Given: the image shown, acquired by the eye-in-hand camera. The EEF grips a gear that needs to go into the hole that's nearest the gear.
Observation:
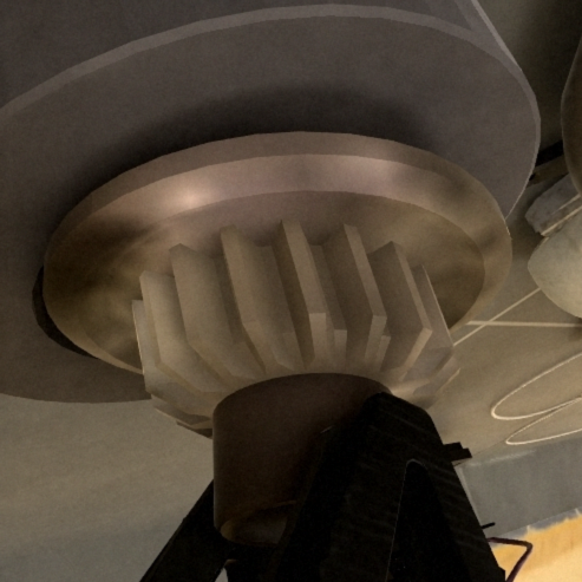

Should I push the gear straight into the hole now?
No. Swing the gear's tail end 12° right and 5° away from the camera, pivoting on its leading end. Move the gear 6 mm left and 14 mm away from the camera. Then push it straight in.
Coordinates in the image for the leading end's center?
x=280, y=274
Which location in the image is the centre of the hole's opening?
x=246, y=274
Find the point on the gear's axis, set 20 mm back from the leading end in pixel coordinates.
x=292, y=374
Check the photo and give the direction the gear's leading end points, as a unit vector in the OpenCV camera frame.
[-0.11, -0.87, 0.48]
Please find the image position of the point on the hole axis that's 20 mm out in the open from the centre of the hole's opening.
x=275, y=359
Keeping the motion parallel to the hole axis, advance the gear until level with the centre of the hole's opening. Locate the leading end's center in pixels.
x=265, y=231
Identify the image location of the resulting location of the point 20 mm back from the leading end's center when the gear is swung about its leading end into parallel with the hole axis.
x=316, y=371
